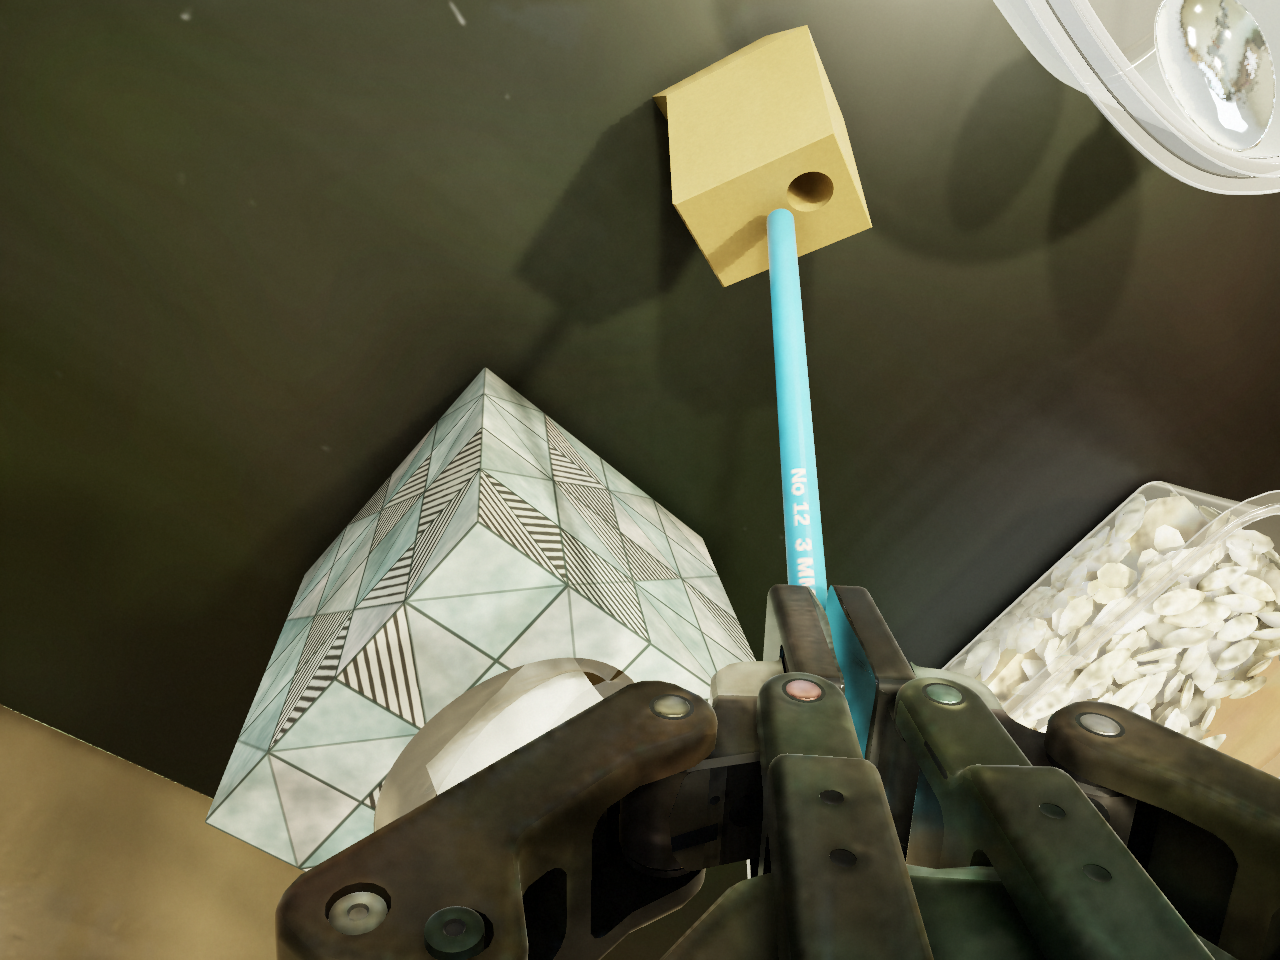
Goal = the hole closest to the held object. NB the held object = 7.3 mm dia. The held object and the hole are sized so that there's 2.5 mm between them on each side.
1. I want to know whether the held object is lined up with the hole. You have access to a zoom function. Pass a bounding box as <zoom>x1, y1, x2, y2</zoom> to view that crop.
<zoom>680, 100, 880, 300</zoom>
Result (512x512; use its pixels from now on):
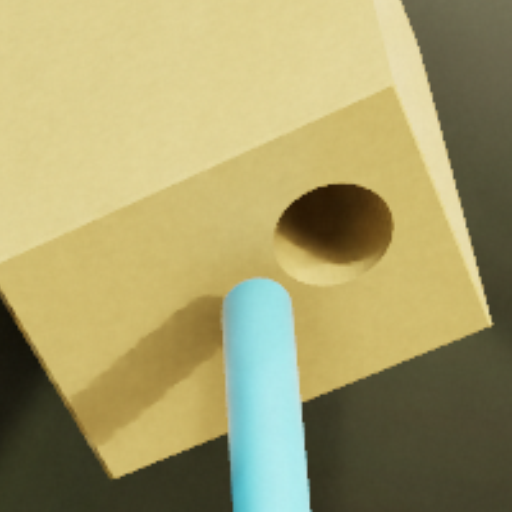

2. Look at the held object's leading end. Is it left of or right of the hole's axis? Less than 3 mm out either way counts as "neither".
Left

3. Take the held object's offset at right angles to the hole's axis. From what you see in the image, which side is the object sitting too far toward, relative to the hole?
The left

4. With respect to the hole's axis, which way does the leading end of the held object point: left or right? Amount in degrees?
Right, 3°

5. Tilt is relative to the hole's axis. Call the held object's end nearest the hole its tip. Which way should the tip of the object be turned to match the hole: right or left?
Left

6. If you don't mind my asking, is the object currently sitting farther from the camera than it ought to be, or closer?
farther

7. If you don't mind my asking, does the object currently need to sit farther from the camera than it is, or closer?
closer
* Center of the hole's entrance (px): [332, 235]
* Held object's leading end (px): [256, 302]
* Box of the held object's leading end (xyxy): [220, 273, 291, 331]
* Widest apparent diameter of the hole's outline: 124 px
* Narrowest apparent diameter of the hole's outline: 98 px
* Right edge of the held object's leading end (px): [291, 295]
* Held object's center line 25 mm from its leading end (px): [267, 461]
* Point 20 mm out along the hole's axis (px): [358, 359]
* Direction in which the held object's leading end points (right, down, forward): [0.05, -0.80, 0.60]
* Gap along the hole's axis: 3.3 mm
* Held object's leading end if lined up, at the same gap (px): [336, 255]
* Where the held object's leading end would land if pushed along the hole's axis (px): [252, 283]
